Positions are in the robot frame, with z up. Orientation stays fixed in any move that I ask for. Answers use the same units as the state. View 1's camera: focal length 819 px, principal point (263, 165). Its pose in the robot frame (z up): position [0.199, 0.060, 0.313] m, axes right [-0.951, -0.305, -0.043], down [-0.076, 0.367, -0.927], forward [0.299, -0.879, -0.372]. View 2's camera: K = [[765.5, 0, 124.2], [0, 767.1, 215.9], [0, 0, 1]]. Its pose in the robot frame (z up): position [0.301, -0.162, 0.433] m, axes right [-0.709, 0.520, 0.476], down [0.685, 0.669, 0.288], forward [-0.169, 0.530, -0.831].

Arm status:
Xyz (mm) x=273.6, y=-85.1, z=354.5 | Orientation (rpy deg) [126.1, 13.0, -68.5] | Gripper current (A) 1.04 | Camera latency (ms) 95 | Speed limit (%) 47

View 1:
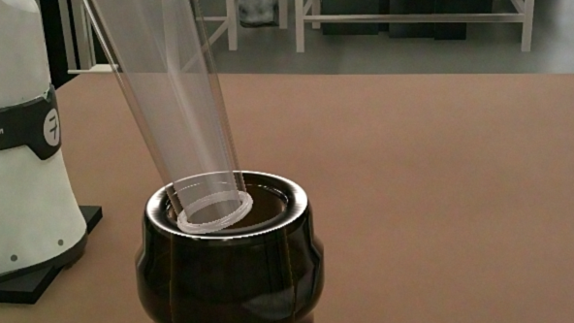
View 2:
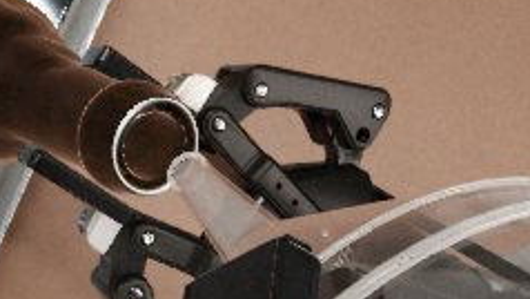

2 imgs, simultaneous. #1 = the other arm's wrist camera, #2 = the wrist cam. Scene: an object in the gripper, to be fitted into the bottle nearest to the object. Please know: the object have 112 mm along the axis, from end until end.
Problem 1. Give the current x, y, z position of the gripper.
x=273.6, y=-85.1, z=354.5

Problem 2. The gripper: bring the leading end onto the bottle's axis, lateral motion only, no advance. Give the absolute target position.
x=276.0, y=-96.0, z=354.5
